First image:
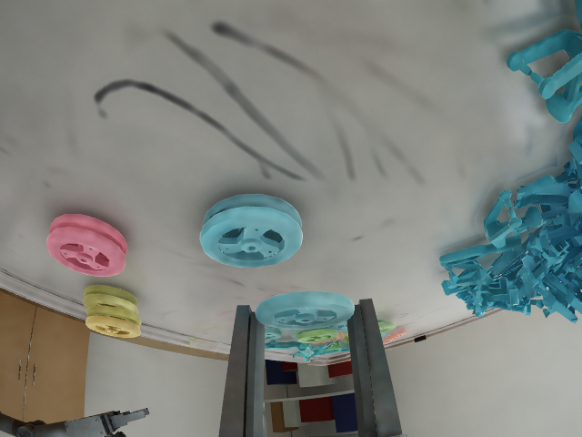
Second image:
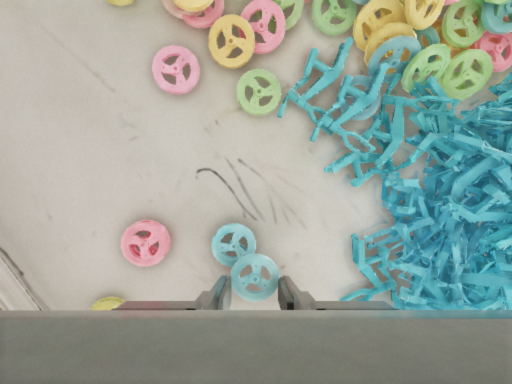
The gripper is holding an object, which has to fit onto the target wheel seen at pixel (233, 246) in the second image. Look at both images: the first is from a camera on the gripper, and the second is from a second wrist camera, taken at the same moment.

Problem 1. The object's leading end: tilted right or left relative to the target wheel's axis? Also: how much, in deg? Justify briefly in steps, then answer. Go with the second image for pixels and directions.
Leading end at (254, 275)
10 mm back along its center line: (255, 283)
If it were straight, that would be at (256, 283)
The difference has a component of 1.1 px left
At about 1.69 px/mm, that's 1.1 / 1.69 = 0.7 mm
Its tail end leans asin(0.7 / 10) = 4° that way, so its leading end points right
Answer: right, 4°
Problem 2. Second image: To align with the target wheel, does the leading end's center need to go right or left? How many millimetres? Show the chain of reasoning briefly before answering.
Leading end at (254, 275), target wheel at (233, 246)
Gap along the axis ≈ 14.4 mm
Pushed straight on, it lands at (253, 266)
Its miss has a component of 18.5 px right
Scale that way ≈ 1.45 px/mm
Offset = 18.5 / 1.45 = 12.8 mm
Answer: left, 12.8 mm
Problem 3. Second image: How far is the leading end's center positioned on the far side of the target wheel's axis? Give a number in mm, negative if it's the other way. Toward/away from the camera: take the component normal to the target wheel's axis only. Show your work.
The second image: leading end at (254, 275), target wheel at (233, 246)
The first image: leading end at (304, 305), target wheel at (251, 248)
Let g be the gap along the axis, d the offset away from the second image's camera, and s the offset to the right in the second image
s ≈ 12.7 mm
In the second image it looks 17.4 mm out along the axis: 0.31 g + 0.94 d - 0.12 s = 17.4
In the first image it looks 18.4 mm out along the axis: 0.87 g + 0.48 d - 0.11 s = 18.4
Solving: g = 14.2 mm, d = 15.4 mm
Answer: 15.4
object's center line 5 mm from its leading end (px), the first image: (305, 320)
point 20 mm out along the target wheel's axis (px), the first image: (253, 314)
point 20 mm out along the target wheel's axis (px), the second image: (233, 257)
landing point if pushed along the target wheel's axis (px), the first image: (299, 264)
